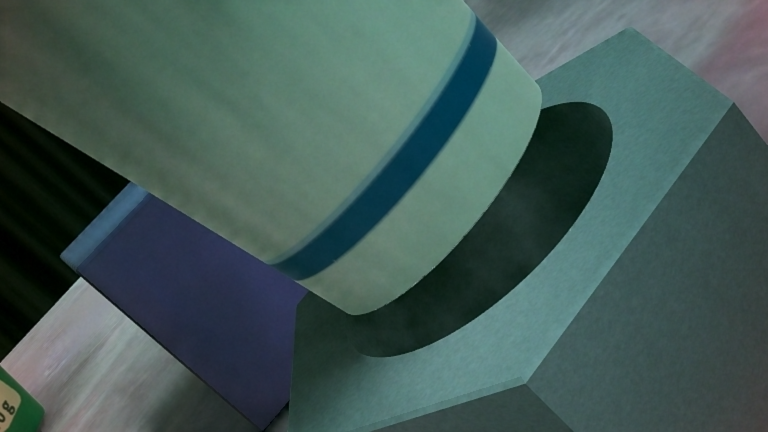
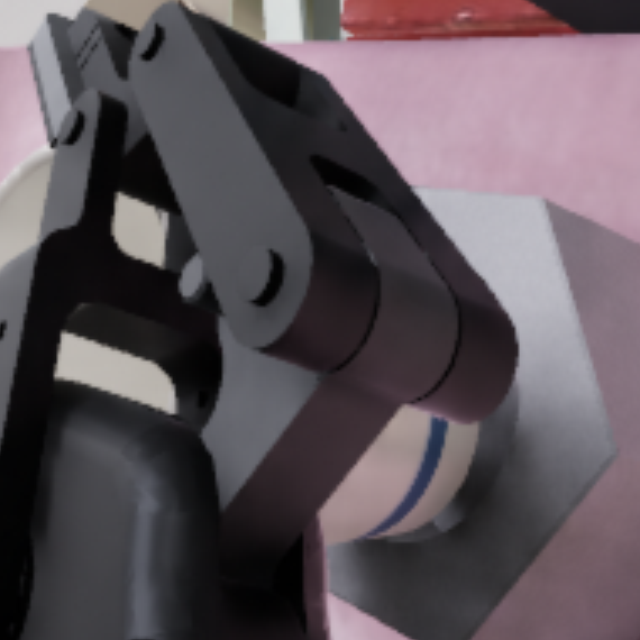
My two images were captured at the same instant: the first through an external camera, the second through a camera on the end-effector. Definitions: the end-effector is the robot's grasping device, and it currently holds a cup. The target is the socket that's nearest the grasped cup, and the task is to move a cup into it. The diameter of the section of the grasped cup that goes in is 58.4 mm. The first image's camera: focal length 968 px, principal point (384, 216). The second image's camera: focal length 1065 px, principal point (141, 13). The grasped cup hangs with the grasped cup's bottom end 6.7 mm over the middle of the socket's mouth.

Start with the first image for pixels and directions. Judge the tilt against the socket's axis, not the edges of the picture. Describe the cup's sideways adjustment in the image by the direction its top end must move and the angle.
Right, 6°
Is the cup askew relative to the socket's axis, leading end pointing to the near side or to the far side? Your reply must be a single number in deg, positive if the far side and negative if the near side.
-4
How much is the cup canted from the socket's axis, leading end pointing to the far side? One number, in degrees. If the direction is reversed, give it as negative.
-4
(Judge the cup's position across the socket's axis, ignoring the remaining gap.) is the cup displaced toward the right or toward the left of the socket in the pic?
toward the left
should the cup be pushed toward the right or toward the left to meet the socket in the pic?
toward the right
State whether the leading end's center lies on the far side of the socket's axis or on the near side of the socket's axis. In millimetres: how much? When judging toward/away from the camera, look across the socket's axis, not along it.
far side, 3 mm
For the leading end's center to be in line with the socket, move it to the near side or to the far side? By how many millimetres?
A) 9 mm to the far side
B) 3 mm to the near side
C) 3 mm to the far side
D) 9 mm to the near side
B
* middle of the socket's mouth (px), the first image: (470, 222)
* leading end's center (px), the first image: (436, 195)
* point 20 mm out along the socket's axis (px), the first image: (393, 142)
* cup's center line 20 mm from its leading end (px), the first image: (350, 123)
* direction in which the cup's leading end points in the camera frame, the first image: [0.75, 0.61, 0.25]
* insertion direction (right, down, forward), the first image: [0.67, 0.67, 0.32]
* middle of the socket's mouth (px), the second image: (400, 387)
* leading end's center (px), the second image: (374, 397)
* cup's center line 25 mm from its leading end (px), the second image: (290, 385)
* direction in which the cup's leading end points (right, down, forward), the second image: [0.78, 0.29, 0.56]
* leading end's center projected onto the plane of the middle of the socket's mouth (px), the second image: (396, 403)
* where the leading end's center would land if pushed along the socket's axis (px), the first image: (461, 221)
